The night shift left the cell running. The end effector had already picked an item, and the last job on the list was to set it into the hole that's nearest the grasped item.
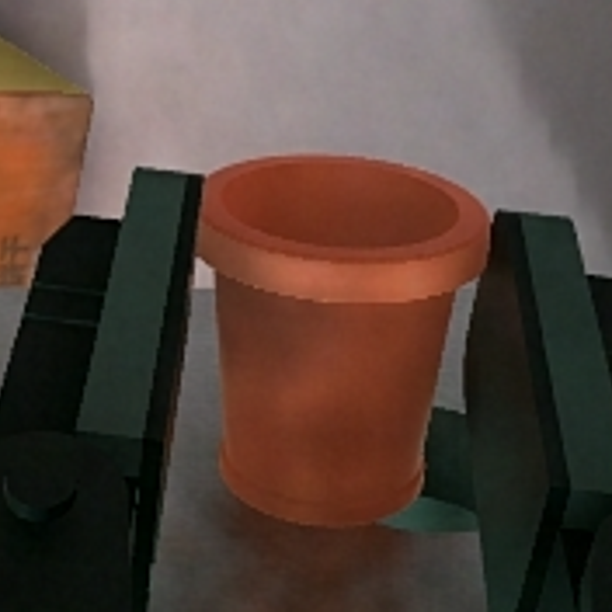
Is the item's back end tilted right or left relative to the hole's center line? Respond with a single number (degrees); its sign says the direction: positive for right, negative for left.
0
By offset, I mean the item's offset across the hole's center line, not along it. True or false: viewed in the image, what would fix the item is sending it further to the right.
True
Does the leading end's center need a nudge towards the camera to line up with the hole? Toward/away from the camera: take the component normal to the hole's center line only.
no
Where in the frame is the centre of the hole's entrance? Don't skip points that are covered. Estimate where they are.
[417, 462]
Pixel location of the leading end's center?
[320, 471]
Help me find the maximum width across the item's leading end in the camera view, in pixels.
205
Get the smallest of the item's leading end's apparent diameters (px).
108
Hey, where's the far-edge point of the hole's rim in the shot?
[418, 404]
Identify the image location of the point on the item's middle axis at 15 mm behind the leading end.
[330, 337]
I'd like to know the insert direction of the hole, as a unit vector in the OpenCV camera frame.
[-0.06, 0.98, 0.21]
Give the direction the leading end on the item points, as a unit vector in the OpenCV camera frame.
[-0.05, 0.97, 0.22]
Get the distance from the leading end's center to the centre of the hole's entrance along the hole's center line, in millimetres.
2
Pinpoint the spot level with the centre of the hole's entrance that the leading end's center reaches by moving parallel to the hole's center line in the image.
[319, 488]
